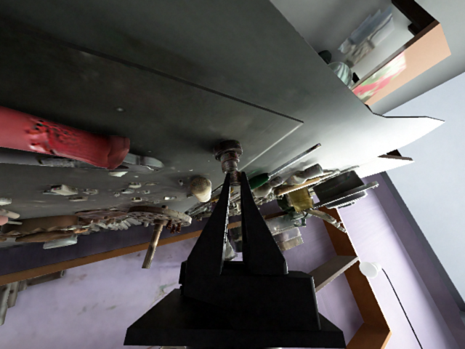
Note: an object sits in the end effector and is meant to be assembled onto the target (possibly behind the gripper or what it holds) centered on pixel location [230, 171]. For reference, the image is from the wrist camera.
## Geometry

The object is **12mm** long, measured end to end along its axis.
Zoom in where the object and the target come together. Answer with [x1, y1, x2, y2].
[190, 130, 290, 230]
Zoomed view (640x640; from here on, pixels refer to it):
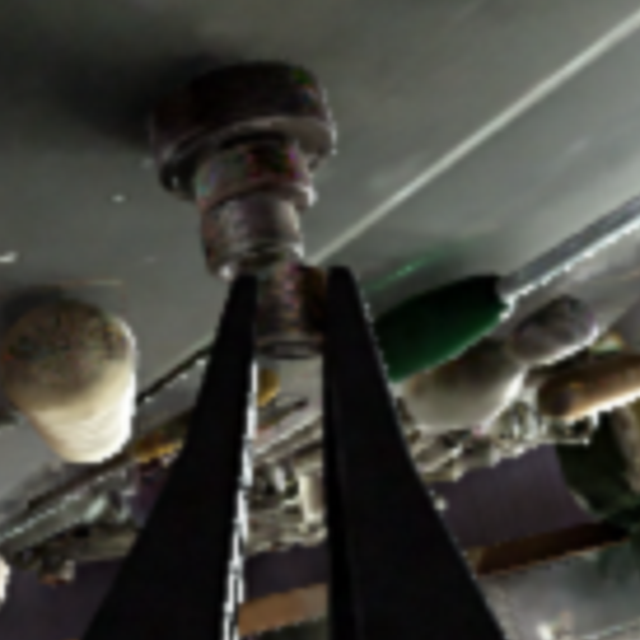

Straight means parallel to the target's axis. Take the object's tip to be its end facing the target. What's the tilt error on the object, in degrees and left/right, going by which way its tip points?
14° right

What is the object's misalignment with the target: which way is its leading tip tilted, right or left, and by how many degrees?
Right, 14 degrees

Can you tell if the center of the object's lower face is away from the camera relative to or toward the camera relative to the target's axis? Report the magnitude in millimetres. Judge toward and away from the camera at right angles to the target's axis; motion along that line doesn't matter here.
toward, 9 mm
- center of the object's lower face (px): [292, 273]
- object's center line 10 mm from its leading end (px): [291, 338]
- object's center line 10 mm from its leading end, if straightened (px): [307, 336]
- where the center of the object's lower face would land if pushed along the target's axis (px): [284, 240]
